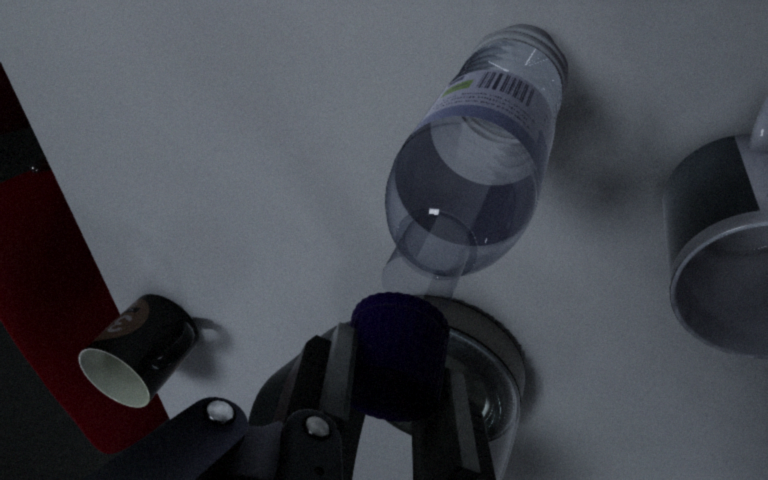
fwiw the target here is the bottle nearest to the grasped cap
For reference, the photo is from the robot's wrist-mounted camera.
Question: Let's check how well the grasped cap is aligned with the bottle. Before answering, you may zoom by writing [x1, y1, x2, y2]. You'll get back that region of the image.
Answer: [280, 180, 550, 450]
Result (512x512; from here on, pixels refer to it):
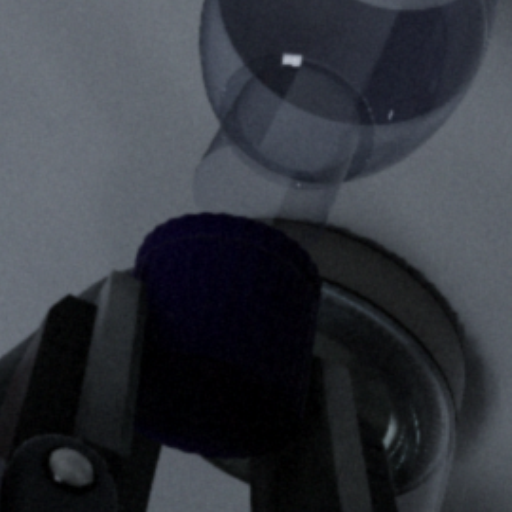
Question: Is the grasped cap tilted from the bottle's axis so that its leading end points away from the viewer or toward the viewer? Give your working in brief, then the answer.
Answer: If it were straight, the grasped cap would be seen about 47° from end-on
It's seen about 54° from end-on
Its rear end leans 54 - 47 = 7° away from the viewer, so its leading end points toward the viewer
Answer: toward
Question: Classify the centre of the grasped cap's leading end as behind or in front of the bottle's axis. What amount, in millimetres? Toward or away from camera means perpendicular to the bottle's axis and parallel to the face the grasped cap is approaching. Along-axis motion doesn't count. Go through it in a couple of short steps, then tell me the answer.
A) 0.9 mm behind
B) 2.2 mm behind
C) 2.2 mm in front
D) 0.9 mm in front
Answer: Leading end at (229, 270), bottle at (294, 127)
Gap along the axis ≈ 43.1 mm
Pushed straight on, it lands at (300, 119)
Its miss has a component of 9.2 px toward the viewer
Scale that way ≈ 4.09 px/mm
Offset = 9.2 / 4.09 = 2.2 mm
Answer: C
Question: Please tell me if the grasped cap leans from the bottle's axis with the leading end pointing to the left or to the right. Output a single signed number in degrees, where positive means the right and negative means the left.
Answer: -10
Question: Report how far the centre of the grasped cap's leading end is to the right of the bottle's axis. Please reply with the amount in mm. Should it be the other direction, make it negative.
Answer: 0.5
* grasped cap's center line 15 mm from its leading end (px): (211, 351)
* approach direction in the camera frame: [0.34, -0.56, 0.76]
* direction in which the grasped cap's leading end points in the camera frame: [0.20, -0.70, 0.69]
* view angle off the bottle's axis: 39°
